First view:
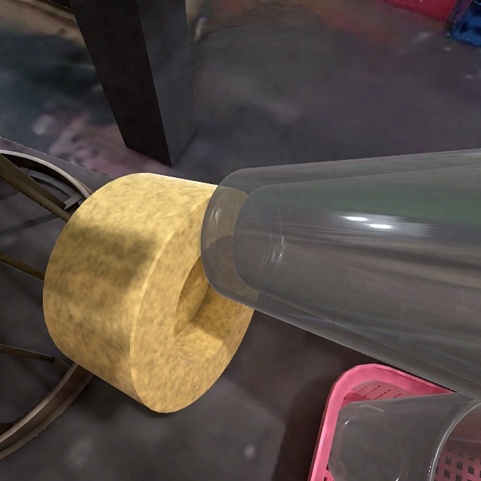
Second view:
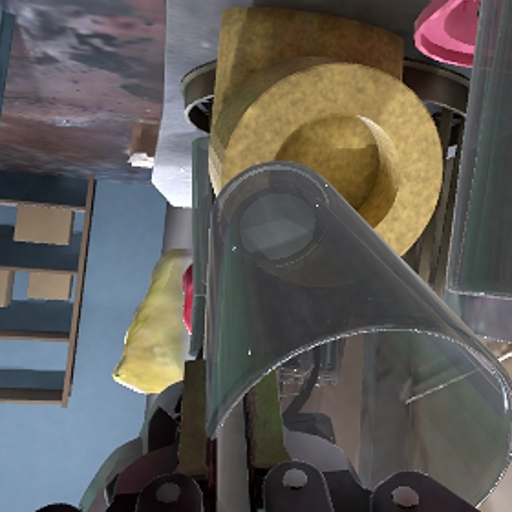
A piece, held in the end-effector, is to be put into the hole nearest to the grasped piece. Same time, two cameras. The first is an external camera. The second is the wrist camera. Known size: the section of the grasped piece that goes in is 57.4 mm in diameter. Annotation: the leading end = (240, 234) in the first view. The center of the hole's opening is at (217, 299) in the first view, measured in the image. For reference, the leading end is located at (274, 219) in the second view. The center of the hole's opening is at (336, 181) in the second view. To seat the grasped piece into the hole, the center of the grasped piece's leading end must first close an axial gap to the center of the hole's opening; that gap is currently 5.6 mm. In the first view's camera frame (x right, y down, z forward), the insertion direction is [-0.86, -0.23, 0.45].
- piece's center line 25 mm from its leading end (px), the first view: (295, 242)
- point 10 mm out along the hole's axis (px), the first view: (236, 306)
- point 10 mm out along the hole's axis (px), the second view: (343, 187)
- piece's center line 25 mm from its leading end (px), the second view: (285, 249)
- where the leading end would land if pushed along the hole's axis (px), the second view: (271, 215)
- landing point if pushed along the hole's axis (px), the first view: (228, 231)
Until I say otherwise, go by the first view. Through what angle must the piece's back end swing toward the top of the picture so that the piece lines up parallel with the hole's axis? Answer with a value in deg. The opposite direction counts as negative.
-4
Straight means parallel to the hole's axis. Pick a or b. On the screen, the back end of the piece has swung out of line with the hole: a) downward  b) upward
b
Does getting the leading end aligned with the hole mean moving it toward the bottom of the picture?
yes
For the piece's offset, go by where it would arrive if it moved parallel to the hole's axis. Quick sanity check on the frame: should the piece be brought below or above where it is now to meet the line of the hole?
Below
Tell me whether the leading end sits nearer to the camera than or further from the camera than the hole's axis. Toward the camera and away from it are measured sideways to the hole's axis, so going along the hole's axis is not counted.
nearer
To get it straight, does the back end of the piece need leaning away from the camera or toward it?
Away from the camera
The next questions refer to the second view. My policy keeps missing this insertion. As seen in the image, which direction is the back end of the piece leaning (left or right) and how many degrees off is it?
Left, 3 degrees
